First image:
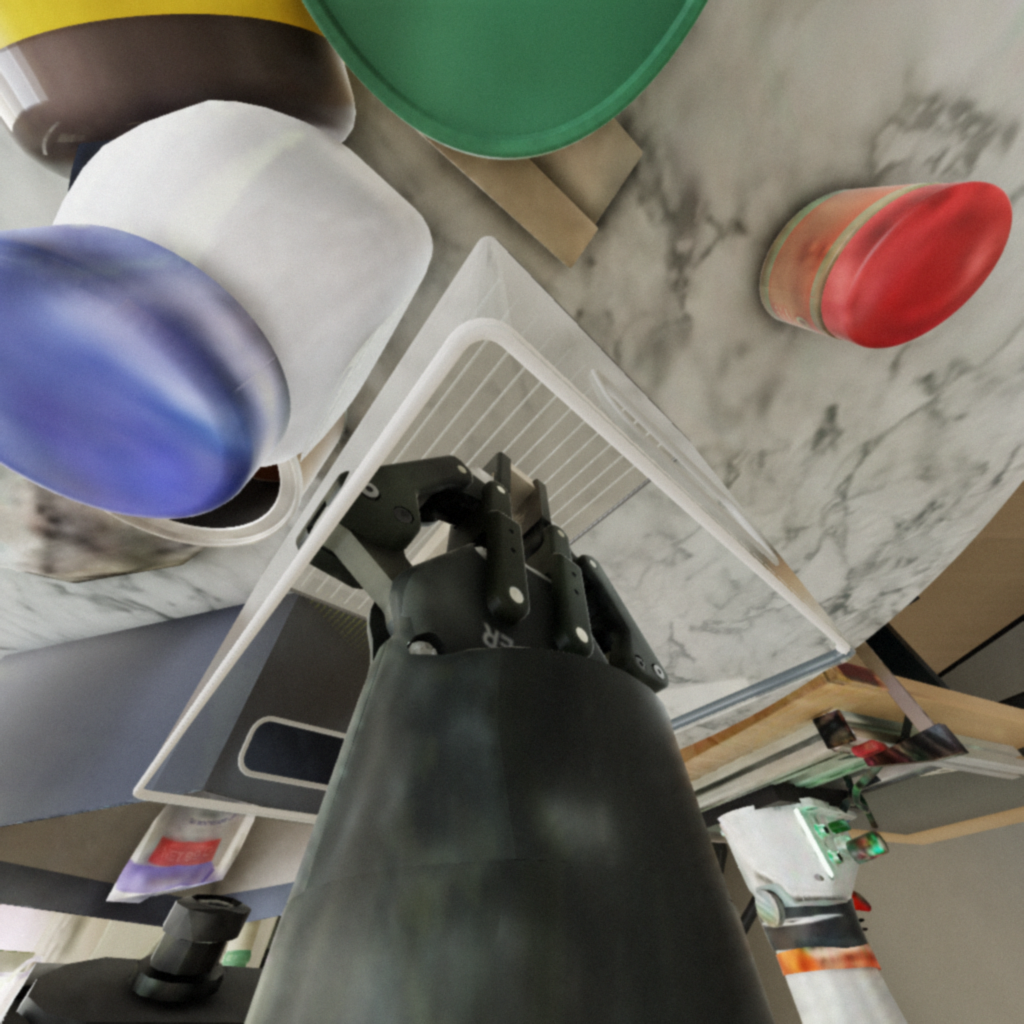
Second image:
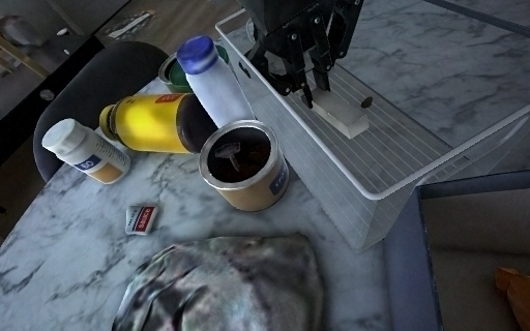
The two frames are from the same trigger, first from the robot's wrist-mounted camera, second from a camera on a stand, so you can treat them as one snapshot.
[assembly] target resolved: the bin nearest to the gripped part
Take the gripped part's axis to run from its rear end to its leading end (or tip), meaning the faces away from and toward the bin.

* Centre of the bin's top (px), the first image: [453, 518]
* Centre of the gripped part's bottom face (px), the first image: [462, 531]
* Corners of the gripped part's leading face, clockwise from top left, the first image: [500, 454], [533, 480], [429, 598], [395, 579]
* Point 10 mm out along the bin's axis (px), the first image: [452, 529]
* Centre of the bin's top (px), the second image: [339, 131]
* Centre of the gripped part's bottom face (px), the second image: [335, 115]
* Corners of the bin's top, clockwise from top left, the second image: [247, 104], [329, 57], [488, 173], [356, 255]
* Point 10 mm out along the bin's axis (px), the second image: [339, 125]
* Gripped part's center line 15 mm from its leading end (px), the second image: [331, 105]
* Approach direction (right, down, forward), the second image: [0.26, 0.52, 0.81]
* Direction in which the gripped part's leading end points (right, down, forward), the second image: [0.43, 0.63, 0.64]
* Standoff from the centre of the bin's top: 19 mm
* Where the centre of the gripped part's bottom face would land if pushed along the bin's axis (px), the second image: [335, 126]
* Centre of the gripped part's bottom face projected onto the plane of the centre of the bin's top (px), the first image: [464, 509]
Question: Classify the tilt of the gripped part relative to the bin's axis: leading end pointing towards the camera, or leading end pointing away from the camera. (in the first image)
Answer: Away
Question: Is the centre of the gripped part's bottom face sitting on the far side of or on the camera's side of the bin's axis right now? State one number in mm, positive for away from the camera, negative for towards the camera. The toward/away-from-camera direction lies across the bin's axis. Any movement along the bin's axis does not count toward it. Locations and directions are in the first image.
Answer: -8
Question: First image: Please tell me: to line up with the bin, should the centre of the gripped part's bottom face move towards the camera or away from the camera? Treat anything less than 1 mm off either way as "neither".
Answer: Away
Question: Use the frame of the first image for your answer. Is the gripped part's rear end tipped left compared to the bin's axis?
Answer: No
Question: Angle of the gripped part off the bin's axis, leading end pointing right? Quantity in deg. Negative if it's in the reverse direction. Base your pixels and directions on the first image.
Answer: -4
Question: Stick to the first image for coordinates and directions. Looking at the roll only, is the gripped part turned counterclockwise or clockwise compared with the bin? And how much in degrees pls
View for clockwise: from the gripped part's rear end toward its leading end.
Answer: Clockwise, 2 deg
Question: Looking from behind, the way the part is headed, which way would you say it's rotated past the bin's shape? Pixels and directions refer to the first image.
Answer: Clockwise.
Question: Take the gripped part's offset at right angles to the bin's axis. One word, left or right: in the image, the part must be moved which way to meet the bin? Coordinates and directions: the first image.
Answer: left
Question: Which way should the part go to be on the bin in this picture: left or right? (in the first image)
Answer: left
